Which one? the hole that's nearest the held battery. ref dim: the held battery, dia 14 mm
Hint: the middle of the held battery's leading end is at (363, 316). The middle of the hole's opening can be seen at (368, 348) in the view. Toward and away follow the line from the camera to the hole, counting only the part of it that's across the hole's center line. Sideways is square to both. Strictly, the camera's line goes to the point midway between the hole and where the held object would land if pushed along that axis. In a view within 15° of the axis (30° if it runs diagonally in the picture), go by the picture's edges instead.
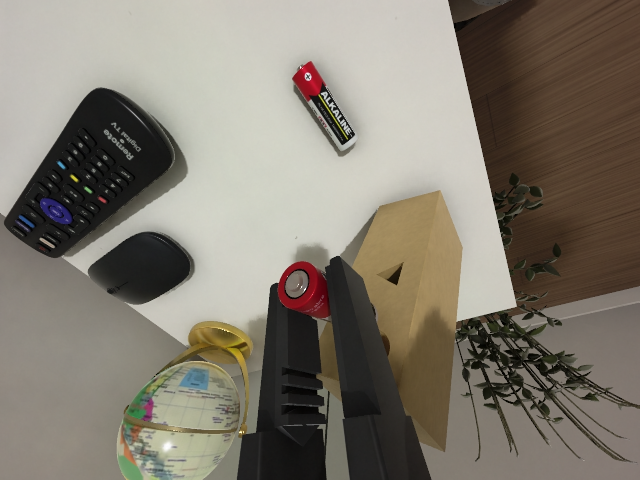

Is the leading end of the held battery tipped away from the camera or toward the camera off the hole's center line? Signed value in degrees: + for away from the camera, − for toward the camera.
22
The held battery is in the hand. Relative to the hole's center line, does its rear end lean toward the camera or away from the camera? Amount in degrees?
22 deg toward
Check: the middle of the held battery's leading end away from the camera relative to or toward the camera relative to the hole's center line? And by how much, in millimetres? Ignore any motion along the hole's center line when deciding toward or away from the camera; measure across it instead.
9.6 mm away
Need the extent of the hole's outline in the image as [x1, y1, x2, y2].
[349, 328, 389, 371]
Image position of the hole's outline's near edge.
(381, 365)
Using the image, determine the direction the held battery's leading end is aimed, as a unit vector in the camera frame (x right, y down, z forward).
[0.52, 0.43, 0.74]
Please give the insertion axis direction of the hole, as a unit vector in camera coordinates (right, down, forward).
[0.53, 0.72, 0.44]
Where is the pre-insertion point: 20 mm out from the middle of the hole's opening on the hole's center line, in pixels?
(344, 320)
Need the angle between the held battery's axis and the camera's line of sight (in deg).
25
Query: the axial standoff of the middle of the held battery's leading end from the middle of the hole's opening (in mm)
5.3
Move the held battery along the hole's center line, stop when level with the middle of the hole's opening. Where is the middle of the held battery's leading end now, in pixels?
(368, 323)
